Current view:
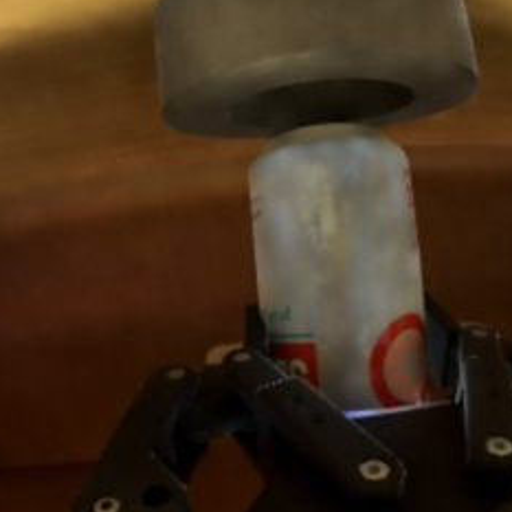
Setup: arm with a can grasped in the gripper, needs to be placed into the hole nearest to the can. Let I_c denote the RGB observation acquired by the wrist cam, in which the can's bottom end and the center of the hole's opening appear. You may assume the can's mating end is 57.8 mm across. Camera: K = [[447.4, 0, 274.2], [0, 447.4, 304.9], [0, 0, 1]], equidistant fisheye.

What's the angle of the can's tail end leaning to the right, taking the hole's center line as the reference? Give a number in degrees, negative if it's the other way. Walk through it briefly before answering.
Leading end at (325, 146)
50 mm back along its center line: (339, 281)
If it were straight, that would be at (339, 279)
The difference has a component of 0.4 px to the left
At about 2.74 px/mm, that's 0.4 / 2.74 = 0.1 mm
Its tail end leans asin(0.1 / 50) = 0° that way
Final answer: 0

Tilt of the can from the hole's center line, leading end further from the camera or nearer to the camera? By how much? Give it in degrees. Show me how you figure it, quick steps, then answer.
If it were straight, the can would be seen about 81° from end-on
It's seen about 71° from end-on
Its tail end leans 81 - 71 = 10° nearer to the camera, so its leading end points further from the camera
Final answer: further, 10 degrees

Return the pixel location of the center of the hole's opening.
(321, 106)

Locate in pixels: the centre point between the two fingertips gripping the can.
(335, 317)

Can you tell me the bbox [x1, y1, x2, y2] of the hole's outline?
[227, 78, 415, 127]

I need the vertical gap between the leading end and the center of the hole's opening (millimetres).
9.9 mm

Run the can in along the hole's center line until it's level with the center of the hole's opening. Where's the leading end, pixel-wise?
(322, 120)
